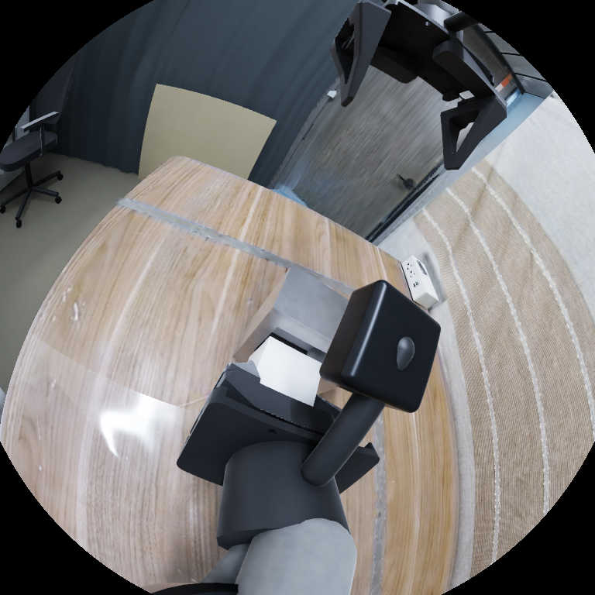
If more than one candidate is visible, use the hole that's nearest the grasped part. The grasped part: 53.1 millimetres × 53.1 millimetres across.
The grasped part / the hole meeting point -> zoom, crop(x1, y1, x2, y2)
crop(190, 270, 350, 430)
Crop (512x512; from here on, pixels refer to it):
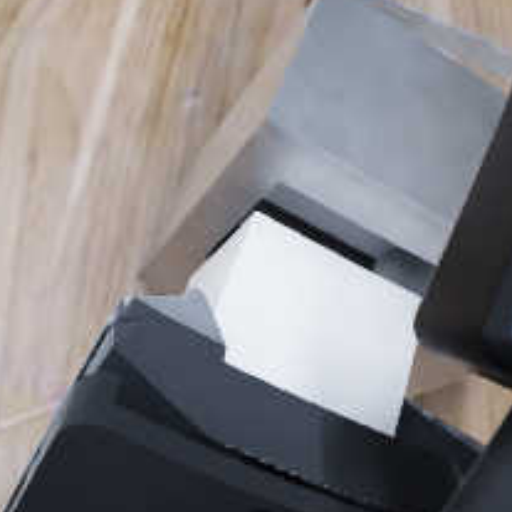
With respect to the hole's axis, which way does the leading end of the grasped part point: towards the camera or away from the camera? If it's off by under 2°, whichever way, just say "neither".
neither
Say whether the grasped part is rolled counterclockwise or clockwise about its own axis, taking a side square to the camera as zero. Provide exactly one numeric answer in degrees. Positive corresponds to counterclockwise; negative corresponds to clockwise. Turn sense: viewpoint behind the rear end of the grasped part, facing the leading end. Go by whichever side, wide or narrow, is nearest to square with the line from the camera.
-18
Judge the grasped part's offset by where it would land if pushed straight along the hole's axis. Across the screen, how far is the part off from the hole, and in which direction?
4 mm to the left
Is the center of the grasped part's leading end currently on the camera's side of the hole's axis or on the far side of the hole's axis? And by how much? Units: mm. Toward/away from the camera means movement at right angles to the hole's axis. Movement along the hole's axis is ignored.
8 mm to the far side
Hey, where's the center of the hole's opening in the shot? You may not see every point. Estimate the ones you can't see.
(323, 268)
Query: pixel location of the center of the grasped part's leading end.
(301, 288)
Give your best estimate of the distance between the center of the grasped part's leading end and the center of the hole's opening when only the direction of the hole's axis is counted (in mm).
4
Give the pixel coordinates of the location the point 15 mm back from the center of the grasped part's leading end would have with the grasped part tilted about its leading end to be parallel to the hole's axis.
(286, 333)
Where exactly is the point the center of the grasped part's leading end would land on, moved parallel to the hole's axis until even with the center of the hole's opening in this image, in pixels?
(305, 276)
